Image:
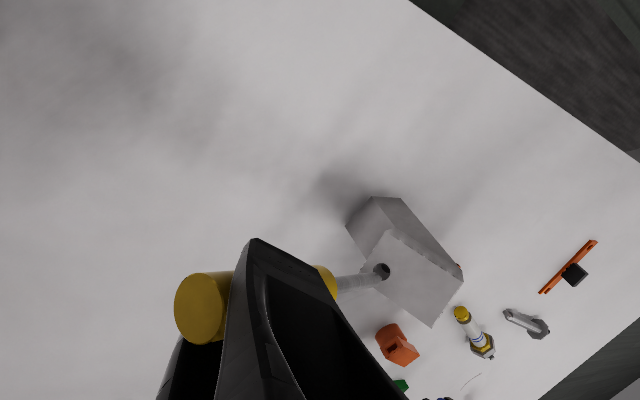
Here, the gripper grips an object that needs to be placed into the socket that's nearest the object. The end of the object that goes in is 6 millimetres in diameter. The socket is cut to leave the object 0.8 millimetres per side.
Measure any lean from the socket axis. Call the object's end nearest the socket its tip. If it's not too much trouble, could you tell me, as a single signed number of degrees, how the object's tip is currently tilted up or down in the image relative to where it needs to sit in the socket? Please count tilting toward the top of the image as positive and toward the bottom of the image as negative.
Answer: -4.6°
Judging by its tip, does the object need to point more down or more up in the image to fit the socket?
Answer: up
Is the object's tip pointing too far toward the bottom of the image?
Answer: Yes
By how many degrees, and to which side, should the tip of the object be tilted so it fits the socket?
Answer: 12.8° to the left
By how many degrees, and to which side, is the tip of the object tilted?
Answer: 12.8° to the right
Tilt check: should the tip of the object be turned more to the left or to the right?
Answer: left
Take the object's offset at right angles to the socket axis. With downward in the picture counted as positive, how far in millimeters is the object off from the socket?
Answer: +1.9 mm
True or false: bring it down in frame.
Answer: False
